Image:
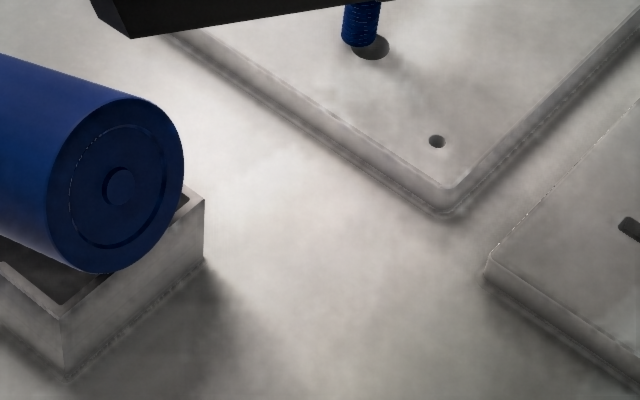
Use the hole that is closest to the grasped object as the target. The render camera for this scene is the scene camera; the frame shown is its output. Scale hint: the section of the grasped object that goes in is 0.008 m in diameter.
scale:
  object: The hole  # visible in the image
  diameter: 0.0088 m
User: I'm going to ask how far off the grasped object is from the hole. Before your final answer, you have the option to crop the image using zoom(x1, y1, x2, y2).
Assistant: zoom(280, 0, 400, 120)
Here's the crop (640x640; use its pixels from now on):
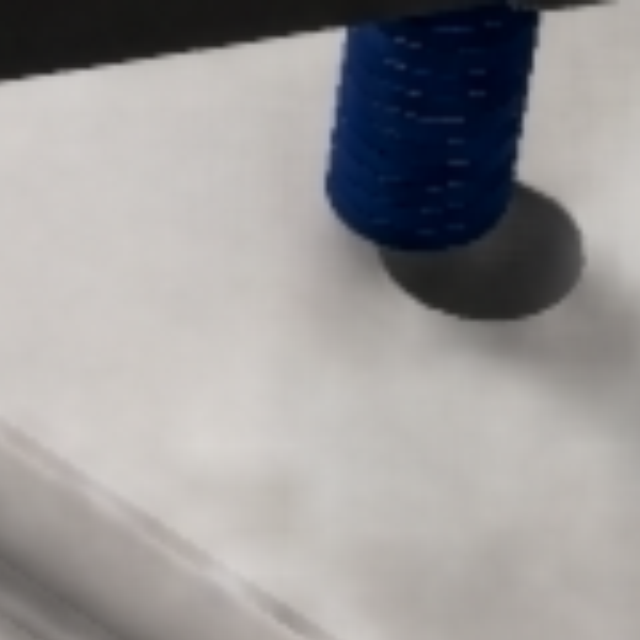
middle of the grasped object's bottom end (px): (417, 192)
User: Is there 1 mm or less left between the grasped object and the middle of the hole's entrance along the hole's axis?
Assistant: yes
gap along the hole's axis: 0.5 mm
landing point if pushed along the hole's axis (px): (416, 201)
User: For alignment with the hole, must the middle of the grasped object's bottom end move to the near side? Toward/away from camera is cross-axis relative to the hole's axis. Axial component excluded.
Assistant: yes
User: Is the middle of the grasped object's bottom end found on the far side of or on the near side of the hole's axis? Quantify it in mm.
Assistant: far side, 2.1 mm
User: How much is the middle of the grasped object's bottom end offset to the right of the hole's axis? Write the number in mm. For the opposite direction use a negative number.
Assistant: -3.1
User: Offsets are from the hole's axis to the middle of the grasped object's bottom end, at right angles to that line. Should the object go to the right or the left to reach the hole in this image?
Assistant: The right
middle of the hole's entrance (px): (481, 245)
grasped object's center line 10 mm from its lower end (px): (443, 20)
